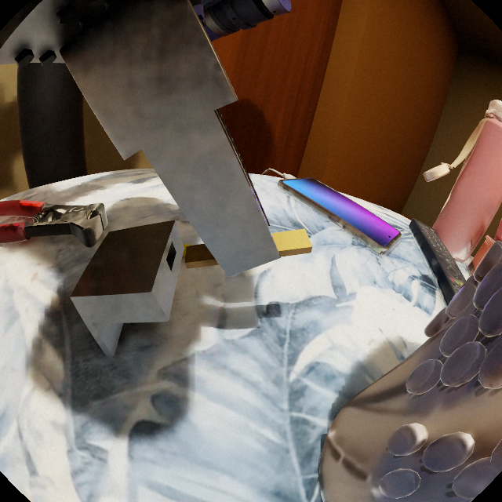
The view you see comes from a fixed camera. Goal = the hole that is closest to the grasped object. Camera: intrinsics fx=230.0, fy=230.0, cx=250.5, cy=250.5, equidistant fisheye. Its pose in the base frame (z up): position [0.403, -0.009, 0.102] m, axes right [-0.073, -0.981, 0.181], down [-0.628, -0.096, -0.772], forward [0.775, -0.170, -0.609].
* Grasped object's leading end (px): (186, 257)
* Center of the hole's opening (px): (171, 255)
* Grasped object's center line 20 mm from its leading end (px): (239, 250)
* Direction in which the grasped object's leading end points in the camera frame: [-0.99, 0.14, -0.07]
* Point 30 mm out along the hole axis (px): (254, 245)
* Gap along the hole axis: 0.004 m
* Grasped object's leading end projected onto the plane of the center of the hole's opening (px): (175, 258)
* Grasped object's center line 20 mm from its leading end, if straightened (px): (239, 250)
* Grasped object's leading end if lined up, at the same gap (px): (183, 254)
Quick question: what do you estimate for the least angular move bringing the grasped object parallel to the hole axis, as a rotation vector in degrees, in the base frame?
[-2, -1, -4]
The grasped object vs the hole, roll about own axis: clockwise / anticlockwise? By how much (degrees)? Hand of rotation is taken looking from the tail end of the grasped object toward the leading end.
12 degrees anticlockwise
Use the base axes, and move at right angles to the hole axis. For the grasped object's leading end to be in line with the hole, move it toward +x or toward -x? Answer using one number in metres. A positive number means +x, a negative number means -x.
-0.002
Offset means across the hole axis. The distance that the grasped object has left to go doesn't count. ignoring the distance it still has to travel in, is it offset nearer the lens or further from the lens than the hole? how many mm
further from the lens, 4 mm
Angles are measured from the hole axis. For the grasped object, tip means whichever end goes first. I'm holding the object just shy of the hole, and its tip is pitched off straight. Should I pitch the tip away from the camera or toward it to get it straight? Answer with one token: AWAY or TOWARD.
AWAY
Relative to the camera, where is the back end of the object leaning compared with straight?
Away from the camera
